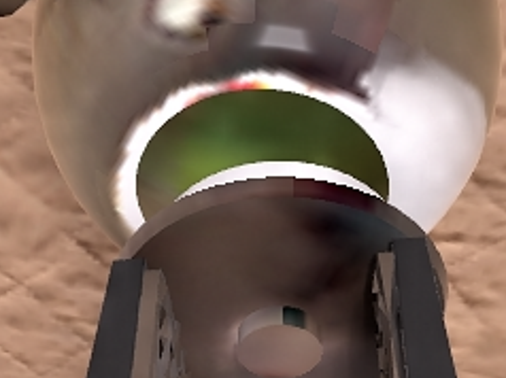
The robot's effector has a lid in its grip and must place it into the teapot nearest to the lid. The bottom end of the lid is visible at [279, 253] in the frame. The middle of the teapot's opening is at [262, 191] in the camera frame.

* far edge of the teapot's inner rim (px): [260, 283]
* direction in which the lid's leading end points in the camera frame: [-0.02, -0.61, 0.79]
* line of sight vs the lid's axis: 47°
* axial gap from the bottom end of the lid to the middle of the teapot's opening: 17 mm
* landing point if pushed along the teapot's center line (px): [281, 175]
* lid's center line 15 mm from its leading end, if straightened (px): [277, 332]
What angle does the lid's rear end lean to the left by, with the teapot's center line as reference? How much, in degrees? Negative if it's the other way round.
-1
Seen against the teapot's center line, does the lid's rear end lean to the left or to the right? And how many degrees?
right, 1°
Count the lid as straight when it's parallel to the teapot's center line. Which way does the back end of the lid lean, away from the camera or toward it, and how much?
Away from the camera, 3 degrees.
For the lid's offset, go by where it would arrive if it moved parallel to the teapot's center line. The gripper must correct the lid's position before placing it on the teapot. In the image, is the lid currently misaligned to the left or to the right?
To the right
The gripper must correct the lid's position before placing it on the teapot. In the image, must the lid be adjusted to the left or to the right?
To the left
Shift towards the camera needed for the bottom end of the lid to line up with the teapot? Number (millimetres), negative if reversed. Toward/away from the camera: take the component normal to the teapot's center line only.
-3
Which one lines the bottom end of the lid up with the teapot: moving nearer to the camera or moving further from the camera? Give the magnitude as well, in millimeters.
further, 3 mm
